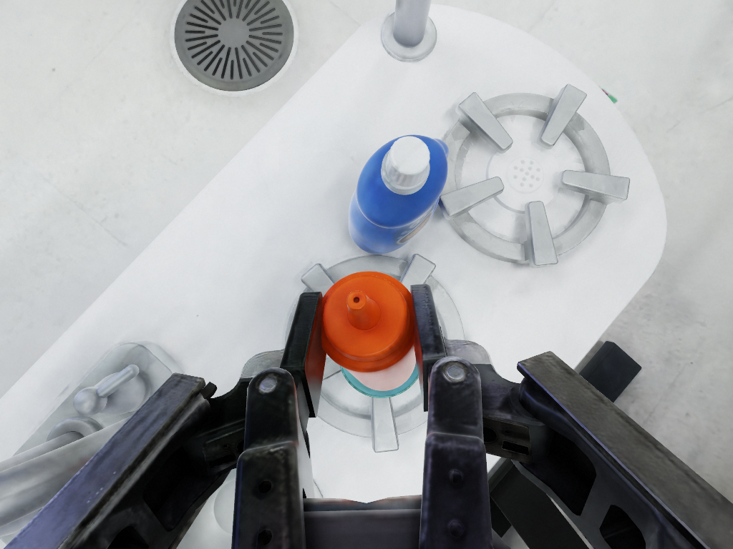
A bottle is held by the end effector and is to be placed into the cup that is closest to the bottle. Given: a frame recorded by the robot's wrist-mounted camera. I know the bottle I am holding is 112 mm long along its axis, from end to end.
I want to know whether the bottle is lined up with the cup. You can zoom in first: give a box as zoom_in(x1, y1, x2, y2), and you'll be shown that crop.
zoom_in(250, 230, 540, 520)
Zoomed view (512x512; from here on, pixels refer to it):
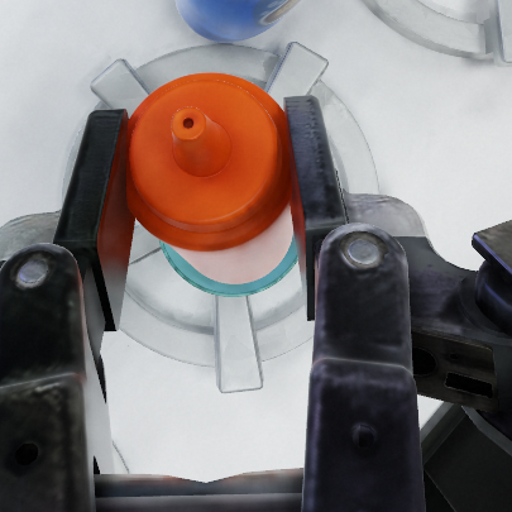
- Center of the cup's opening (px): (232, 218)
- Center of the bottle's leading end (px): (234, 224)
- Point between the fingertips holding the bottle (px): (206, 139)
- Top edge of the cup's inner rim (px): (232, 145)
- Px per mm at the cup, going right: 3.2
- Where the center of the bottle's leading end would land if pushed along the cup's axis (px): (232, 219)
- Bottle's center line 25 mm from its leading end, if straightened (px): (239, 233)
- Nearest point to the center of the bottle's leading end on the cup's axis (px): (235, 223)

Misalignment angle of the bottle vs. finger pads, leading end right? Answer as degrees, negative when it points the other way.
2

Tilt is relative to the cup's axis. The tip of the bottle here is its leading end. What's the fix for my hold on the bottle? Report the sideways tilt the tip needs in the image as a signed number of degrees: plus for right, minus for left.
-7°

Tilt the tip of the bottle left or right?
Left

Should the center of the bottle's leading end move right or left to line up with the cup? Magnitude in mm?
0 mm

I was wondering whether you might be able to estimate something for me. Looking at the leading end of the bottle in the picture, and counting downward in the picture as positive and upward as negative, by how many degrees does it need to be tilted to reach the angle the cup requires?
-14°
